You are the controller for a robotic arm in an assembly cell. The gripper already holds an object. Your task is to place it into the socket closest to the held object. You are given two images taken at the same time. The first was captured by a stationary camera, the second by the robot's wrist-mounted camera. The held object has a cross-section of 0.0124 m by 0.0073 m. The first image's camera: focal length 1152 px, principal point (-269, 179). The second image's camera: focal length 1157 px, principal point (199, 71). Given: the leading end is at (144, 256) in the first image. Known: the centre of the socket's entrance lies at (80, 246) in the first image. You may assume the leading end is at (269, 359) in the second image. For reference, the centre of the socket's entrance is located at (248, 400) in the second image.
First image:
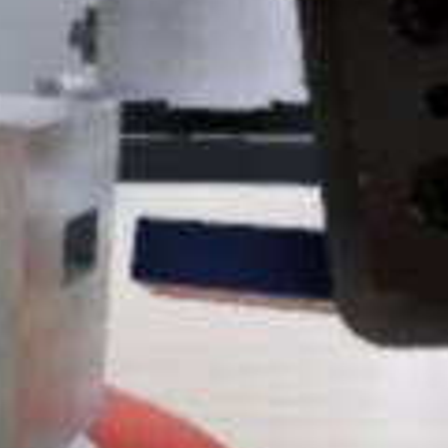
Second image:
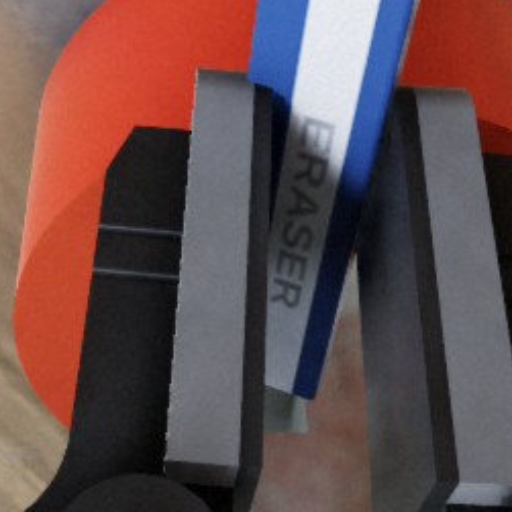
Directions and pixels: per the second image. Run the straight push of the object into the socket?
Not yet. Swing the object's back end 2 degrees farther from the camera, pivoting on its leading end. Roll it 21 degrees counterclockwise, as seen from its back end. Move the object 1.5 mm left. Then guide it straight in.
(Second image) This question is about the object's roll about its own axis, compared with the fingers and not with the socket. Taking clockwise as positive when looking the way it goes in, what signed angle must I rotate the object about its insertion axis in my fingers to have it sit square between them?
-18°
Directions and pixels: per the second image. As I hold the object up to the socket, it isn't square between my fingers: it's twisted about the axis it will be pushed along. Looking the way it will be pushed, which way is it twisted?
Clockwise
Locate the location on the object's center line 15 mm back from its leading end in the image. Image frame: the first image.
(286, 269)
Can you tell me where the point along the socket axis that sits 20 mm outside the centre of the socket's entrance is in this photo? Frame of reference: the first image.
(260, 269)
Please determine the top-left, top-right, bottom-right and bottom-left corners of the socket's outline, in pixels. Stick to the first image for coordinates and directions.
(64, 221), (98, 204), (95, 269), (61, 290)
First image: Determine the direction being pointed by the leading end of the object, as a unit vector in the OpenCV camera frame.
[-0.83, -0.06, 0.55]
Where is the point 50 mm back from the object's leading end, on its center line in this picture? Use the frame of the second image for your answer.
(337, 9)
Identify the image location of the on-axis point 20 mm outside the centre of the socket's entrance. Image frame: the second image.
(268, 287)
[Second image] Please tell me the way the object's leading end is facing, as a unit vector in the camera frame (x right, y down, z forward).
[-0.07, 0.75, 0.66]
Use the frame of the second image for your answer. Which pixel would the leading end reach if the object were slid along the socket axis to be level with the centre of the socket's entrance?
(261, 400)
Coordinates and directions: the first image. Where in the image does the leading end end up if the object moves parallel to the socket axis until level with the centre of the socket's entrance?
(76, 248)
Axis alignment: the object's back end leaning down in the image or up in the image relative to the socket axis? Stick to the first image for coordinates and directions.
up
